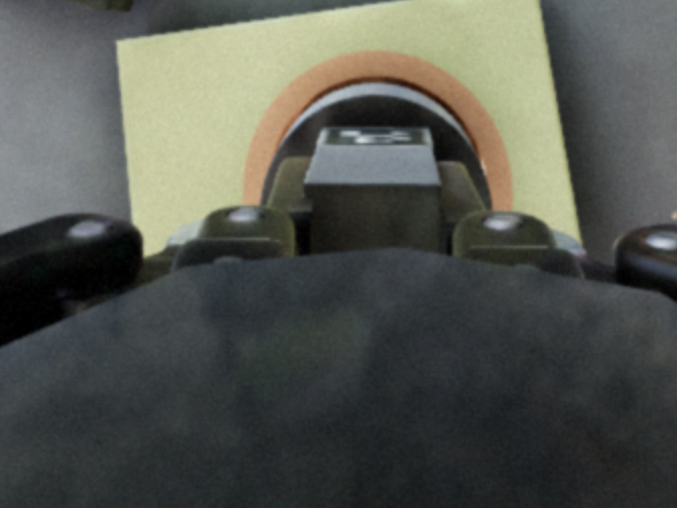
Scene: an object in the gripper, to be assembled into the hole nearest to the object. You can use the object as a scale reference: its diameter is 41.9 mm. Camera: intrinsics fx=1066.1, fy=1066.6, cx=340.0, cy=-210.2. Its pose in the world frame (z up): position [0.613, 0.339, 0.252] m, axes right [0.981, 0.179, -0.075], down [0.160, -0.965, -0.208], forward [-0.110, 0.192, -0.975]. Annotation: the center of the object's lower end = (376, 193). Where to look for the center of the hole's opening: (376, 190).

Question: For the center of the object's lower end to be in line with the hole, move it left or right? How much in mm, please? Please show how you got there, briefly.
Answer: Leading end at (376, 193), hole at (376, 190)
Gap along the axis ≈ 6.4 mm
Pushed straight in, it lands at (377, 188)
Its miss has a component of 1.1 px right
Scale that way ≈ 4.95 px/mm
Offset = 1.1 / 4.95 = 0.2 mm
Answer: Left, 0.2 mm

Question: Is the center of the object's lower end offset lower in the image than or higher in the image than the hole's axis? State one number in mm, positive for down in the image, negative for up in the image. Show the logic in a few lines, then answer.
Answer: Leading end at (376, 193), hole at (376, 190)
Gap along the axis ≈ 6.4 mm
Pushed straight in, it lands at (377, 188)
Its miss has a component of 2.1 px up in the image
Scale that way ≈ 5.23 px/mm
Offset = 2.1 / 5.23 = 0.4 mm
Answer: -0.4

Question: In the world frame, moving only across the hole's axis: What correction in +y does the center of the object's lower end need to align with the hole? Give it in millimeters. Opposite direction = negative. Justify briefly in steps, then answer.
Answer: Move right ≈ -0.2 mm, along [0.98, 0.18, 0.00]
Move down in the image ≈ 0.4 mm, along [0.18, -0.98, 0.00]
y: -0.2 × 0.18 + 0.4 × -0.98 = -0.4 mm
Answer: -0.4

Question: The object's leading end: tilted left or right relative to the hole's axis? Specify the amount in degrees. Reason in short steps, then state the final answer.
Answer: Leading end at (376, 193)
30 mm back along its center line: (375, 231)
If it were straight, that would be at (369, 221)
The difference has a component of 6.1 px right
At about 5.93 px/mm, that's 6.1 / 5.93 = 1.0 mm
Its back end leans asin(1.0 / 30) = 2° that way, so its leading end points left
Answer: Left, 2°

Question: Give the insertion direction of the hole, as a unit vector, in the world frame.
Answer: [0.00, 0.00, -1.00]

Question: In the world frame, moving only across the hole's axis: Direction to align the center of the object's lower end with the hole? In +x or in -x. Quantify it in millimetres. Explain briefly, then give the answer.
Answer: Move right ≈ -0.2 mm, along [0.98, 0.18, 0.00]
Move down in the image ≈ 0.4 mm, along [0.18, -0.98, 0.00]
x: -0.2 × 0.98 + 0.4 × 0.18 = -0.1 mm
Answer: -x, 0.1 mm

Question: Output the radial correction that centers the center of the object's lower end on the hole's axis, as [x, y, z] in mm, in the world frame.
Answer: [-0.2, -0.4, 0.0]

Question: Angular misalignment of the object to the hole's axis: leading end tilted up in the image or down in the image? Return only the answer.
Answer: Up
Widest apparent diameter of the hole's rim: 234 px
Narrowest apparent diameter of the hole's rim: 218 px
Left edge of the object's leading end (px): (269, 192)
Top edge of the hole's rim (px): (376, 76)
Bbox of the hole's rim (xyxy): [268, 76, 487, 308]
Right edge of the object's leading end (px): (484, 193)
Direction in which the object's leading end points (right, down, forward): [0.04, 0.16, 0.99]
